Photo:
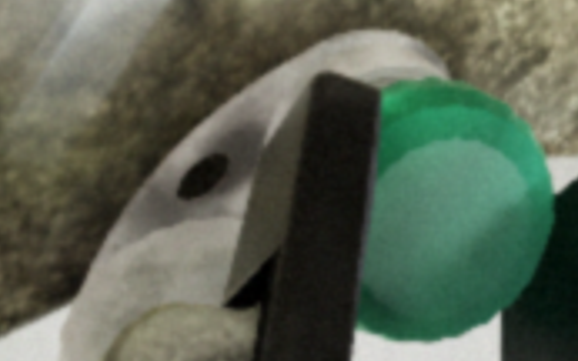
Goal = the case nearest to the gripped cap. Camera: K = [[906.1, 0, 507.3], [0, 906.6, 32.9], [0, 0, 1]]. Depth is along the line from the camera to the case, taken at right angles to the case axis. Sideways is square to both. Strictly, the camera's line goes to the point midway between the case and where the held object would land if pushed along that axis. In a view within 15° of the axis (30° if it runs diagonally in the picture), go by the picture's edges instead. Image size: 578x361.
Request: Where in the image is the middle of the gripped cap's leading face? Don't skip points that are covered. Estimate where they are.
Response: (419, 200)

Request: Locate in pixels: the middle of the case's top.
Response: (384, 161)

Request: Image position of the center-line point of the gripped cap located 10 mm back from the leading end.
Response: (446, 229)

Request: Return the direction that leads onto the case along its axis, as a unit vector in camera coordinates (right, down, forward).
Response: [-0.51, -0.35, 0.79]

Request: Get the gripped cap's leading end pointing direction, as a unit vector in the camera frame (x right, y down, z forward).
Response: [-0.40, -0.16, 0.90]

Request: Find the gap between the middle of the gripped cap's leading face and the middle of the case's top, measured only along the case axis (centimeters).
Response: 0.68

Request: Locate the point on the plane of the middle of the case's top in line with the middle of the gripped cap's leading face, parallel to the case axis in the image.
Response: (396, 175)

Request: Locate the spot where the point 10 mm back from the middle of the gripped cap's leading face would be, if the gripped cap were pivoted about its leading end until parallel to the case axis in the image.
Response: (456, 243)

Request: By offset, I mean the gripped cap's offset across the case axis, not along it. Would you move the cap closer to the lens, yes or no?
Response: Yes

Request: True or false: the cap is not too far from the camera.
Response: False

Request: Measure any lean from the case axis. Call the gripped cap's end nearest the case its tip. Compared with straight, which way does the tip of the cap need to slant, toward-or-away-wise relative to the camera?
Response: Toward the camera

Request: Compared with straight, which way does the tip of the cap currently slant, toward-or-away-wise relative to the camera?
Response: Away from the camera
